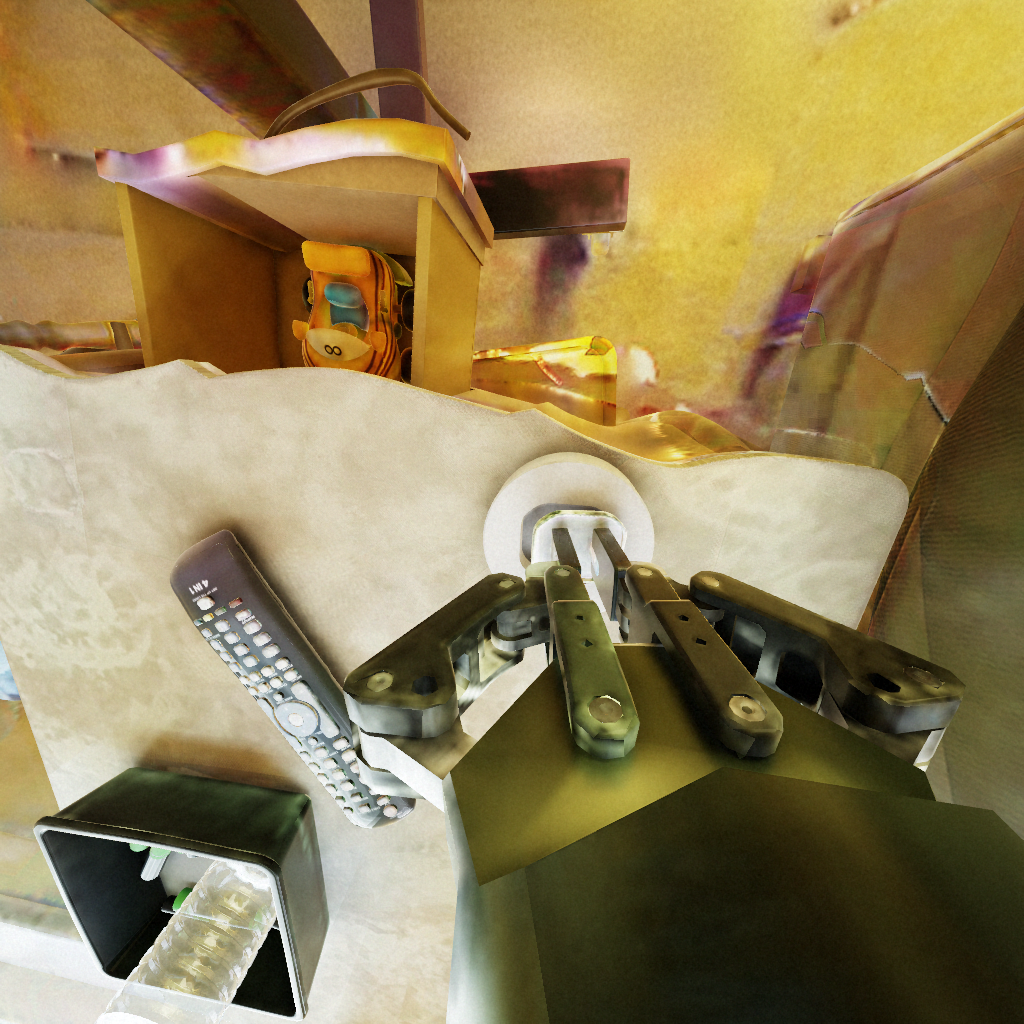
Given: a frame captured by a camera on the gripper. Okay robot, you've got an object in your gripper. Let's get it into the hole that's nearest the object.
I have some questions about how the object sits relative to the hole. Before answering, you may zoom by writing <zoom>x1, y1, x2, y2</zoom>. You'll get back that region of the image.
<zoom>480, 470, 720, 710</zoom>
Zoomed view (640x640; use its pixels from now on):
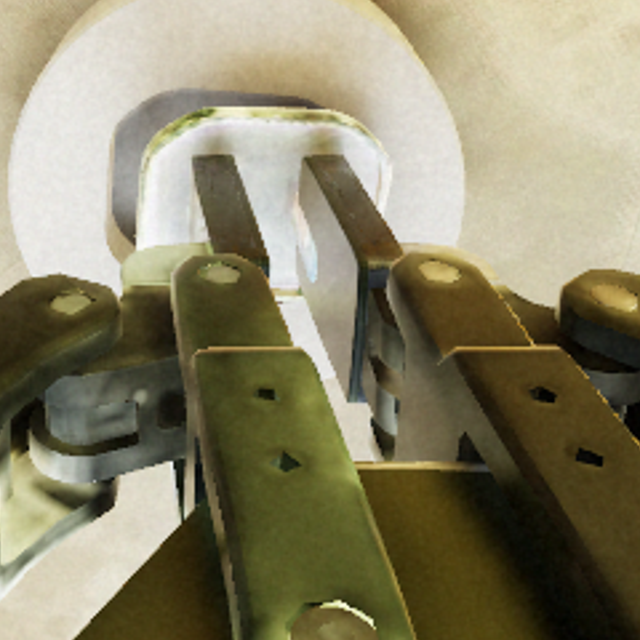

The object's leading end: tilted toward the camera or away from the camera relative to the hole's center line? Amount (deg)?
11° toward

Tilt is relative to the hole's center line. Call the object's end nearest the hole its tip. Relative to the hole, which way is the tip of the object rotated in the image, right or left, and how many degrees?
Left, 7 degrees

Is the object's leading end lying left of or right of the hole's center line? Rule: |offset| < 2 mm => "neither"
right

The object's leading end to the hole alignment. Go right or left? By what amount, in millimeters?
4.7 mm left

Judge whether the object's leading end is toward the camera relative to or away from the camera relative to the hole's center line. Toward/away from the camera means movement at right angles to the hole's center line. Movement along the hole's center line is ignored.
toward

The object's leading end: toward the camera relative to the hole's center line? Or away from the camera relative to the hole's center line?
toward

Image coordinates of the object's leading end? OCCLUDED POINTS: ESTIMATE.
(258, 202)

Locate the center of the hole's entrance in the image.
(230, 199)

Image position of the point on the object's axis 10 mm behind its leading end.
(268, 236)

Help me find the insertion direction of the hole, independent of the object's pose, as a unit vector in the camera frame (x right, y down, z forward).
[0.13, -0.30, 0.94]

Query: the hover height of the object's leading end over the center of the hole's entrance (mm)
5.0

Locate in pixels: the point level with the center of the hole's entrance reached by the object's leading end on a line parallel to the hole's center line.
(257, 190)

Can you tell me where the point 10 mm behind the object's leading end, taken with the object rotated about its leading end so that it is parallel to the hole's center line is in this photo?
(260, 226)
